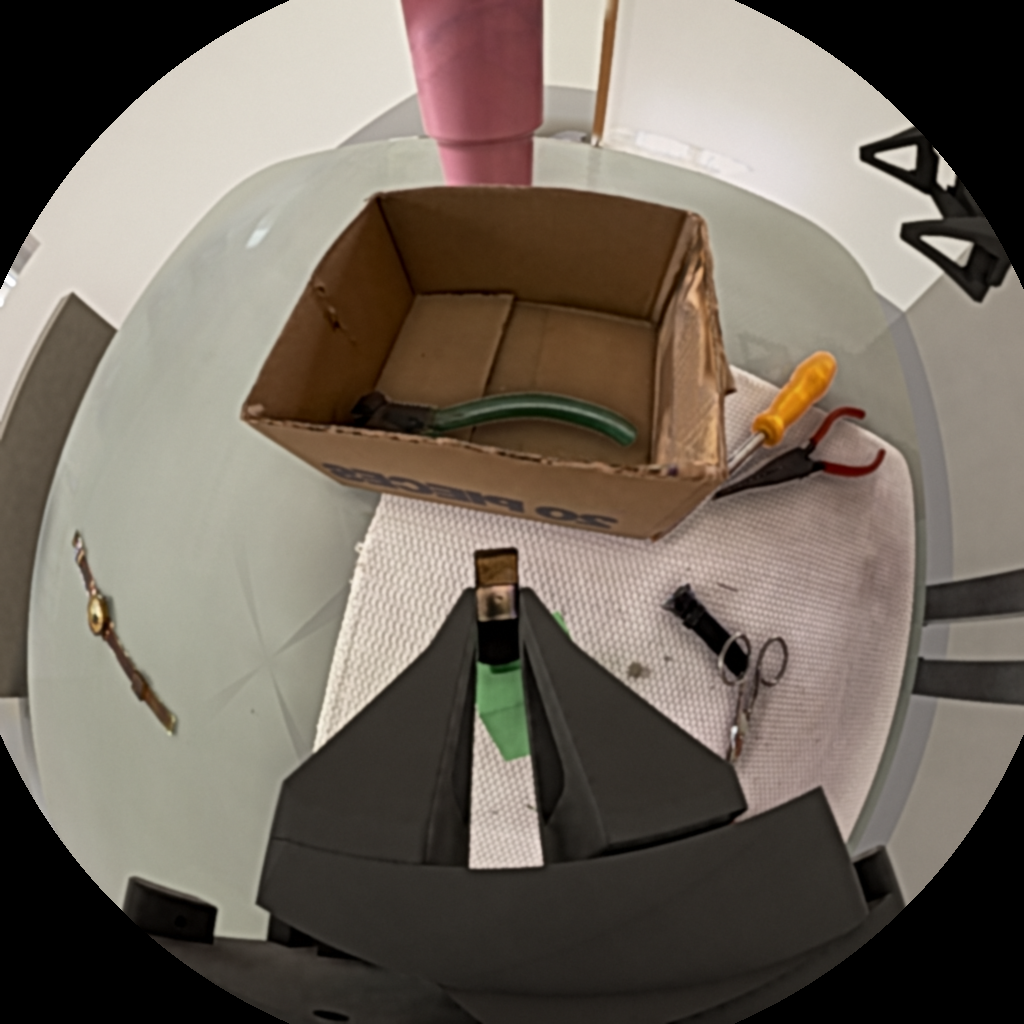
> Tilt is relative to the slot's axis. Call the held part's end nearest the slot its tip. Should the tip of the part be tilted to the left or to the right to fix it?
The tip should be tilted to the right.
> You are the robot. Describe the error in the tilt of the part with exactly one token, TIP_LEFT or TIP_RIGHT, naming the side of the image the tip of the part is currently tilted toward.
TIP_LEFT
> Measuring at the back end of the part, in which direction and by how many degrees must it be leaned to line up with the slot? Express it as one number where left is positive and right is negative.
+14°
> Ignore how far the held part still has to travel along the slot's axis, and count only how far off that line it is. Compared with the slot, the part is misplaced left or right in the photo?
Left
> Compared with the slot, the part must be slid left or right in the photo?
Right
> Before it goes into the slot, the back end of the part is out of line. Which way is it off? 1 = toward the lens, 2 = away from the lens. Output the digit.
1
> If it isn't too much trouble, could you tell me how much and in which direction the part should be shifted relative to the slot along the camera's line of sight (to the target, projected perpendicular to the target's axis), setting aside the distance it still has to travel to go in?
4 mm away from the camera
